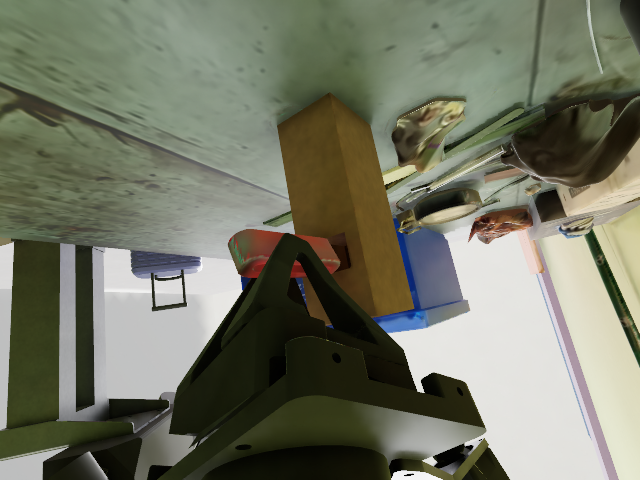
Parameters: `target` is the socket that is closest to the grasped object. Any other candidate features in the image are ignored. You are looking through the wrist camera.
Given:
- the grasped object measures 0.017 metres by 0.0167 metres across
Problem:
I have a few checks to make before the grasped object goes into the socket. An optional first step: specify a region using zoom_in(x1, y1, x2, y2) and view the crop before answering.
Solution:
zoom_in(250, 200, 390, 340)
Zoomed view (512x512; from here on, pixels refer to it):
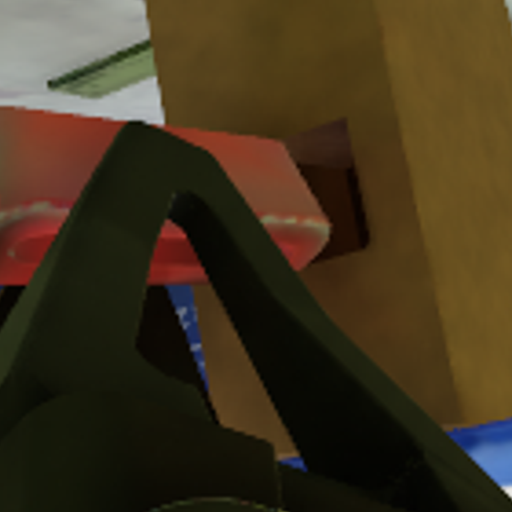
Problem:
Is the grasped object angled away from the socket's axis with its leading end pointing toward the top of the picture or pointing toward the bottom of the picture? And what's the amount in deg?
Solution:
up, 0.8°
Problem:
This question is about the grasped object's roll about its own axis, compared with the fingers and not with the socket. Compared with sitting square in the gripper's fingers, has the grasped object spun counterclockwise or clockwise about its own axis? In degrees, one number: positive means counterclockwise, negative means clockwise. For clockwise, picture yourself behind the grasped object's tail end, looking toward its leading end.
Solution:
1.5
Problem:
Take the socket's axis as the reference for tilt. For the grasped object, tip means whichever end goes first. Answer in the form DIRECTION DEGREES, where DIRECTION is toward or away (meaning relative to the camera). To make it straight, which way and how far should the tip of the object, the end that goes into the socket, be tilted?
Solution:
away 8.7
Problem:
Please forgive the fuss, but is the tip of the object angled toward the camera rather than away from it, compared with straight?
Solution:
Yes
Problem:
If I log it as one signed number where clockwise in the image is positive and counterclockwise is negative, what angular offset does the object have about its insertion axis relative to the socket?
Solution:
-24.5°
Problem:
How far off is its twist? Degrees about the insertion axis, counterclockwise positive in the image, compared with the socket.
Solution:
+24.5
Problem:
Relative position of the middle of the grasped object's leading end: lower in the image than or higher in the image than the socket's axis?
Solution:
lower
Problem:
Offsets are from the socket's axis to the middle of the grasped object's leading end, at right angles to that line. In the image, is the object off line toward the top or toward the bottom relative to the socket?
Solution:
Toward the bottom
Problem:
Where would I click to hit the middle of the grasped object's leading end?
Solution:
(297, 215)
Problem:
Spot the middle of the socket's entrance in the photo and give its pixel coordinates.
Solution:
(302, 198)
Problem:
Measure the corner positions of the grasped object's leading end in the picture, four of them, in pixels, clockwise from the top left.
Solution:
(291, 157), (338, 237), (302, 274), (257, 195)
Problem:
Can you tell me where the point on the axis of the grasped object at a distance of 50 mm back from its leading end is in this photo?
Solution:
(47, 200)
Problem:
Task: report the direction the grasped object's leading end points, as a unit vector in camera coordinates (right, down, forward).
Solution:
[0.70, 0.08, 0.71]
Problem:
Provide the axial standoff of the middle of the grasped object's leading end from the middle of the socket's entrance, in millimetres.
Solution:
1.5 mm
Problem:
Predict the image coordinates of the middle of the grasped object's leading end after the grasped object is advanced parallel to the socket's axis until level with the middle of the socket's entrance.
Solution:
(301, 216)
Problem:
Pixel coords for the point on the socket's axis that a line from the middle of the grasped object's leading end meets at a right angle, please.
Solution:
(297, 198)
